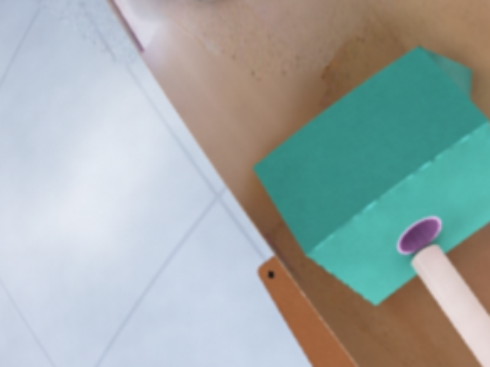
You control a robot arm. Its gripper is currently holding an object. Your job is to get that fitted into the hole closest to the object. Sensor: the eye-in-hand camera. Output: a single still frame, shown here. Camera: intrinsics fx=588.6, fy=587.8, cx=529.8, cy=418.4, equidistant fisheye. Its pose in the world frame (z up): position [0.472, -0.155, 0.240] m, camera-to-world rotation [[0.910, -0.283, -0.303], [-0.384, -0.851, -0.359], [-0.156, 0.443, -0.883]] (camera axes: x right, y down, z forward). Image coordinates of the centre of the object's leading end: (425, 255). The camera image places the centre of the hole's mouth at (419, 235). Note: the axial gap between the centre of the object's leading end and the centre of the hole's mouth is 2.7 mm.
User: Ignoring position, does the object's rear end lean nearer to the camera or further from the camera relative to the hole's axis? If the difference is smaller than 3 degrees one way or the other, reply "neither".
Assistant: neither
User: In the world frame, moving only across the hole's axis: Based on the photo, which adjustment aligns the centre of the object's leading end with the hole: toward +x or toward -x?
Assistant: +x
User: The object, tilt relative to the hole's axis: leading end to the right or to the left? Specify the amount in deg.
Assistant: 0 degrees
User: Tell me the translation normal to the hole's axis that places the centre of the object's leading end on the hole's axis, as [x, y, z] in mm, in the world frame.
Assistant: [4.2, 4.5, 6.6]
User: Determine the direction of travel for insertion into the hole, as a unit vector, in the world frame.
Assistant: [-0.34, 0.87, -0.37]
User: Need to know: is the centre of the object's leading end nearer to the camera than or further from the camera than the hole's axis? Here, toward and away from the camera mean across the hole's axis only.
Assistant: further
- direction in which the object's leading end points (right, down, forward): [-0.57, -0.81, 0.14]
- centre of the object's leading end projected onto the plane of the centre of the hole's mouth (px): (420, 249)
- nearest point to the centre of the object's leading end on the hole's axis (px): (424, 241)
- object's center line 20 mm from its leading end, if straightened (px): (458, 301)
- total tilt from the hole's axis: 1 degree
